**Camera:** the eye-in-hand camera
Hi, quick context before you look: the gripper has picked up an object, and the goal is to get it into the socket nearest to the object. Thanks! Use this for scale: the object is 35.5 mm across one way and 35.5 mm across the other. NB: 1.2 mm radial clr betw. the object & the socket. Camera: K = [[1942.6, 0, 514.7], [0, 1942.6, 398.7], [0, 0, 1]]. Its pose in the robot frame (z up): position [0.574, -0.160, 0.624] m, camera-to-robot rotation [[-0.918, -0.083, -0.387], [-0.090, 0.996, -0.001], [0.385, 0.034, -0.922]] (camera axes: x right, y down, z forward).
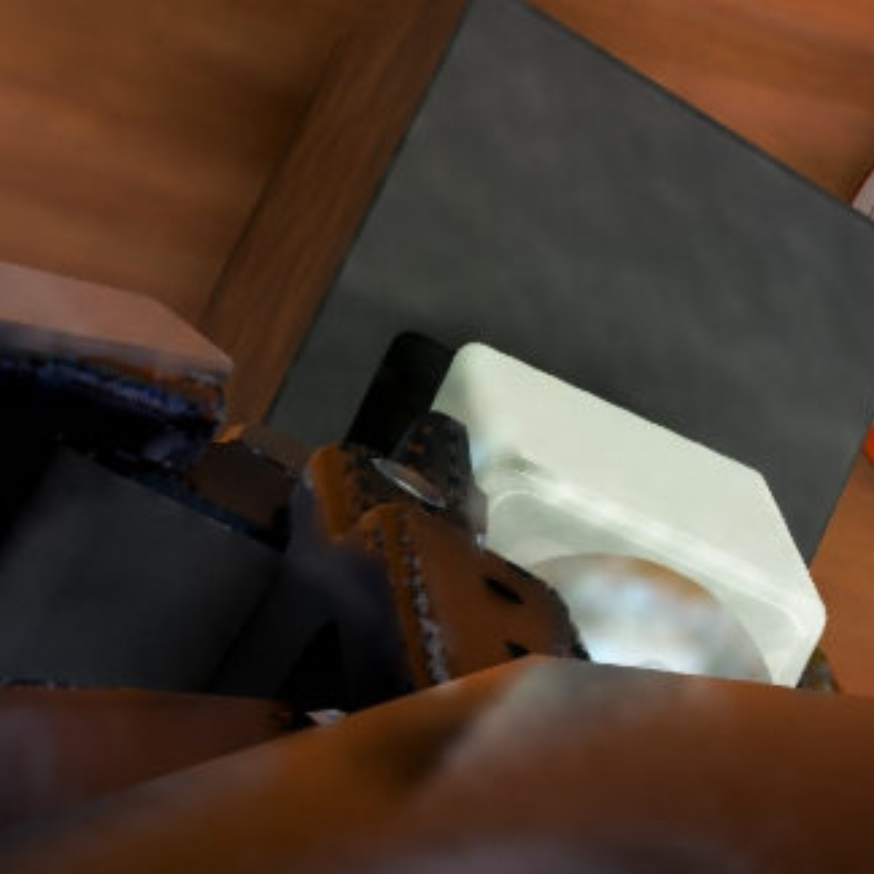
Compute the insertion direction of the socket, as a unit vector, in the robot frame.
[0.00, 0.00, -1.00]

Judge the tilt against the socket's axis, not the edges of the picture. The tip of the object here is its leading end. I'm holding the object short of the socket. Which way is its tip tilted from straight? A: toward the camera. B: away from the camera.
B

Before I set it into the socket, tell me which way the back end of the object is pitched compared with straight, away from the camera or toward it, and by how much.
Toward the camera by 19°

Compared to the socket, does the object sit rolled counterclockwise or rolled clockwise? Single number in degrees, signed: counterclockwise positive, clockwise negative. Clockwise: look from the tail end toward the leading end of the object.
3

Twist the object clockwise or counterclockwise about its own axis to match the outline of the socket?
Clockwise

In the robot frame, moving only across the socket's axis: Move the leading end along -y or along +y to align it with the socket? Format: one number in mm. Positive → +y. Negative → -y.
1

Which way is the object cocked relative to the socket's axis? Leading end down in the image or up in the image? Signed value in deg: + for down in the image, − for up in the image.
-10

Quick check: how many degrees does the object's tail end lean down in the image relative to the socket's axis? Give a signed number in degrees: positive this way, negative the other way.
10

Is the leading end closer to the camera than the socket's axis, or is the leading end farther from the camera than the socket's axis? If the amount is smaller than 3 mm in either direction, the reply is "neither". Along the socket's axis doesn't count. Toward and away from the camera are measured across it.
Farther

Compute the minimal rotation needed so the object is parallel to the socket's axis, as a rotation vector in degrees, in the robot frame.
[6, -20, 0]

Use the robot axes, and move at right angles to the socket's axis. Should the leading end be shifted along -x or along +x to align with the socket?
+x

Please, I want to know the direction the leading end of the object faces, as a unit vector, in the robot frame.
[-0.34, -0.10, -0.93]
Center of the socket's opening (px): [472, 557]
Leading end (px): [546, 559]
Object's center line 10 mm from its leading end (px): [551, 578]
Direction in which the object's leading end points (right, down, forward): [-0.04, -0.11, 0.99]
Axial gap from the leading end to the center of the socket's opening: 10 mm
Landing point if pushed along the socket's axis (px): [511, 549]
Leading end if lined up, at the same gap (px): [507, 568]
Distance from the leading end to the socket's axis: 5 mm
